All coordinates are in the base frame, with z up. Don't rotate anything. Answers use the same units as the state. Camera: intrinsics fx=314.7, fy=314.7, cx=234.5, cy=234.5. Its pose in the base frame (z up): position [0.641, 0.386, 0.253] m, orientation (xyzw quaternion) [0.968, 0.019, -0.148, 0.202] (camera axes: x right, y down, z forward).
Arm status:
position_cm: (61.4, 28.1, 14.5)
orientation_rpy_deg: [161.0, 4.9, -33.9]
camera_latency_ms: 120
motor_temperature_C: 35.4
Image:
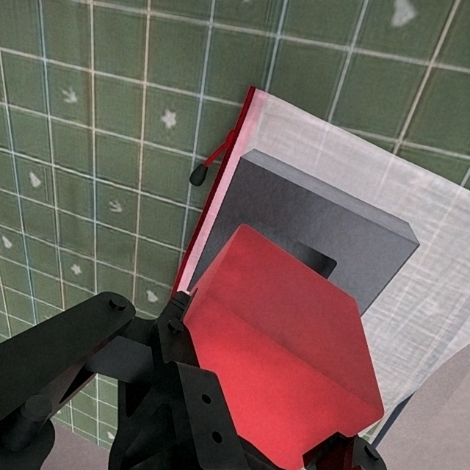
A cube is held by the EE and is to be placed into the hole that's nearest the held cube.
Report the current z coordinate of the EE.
14.5
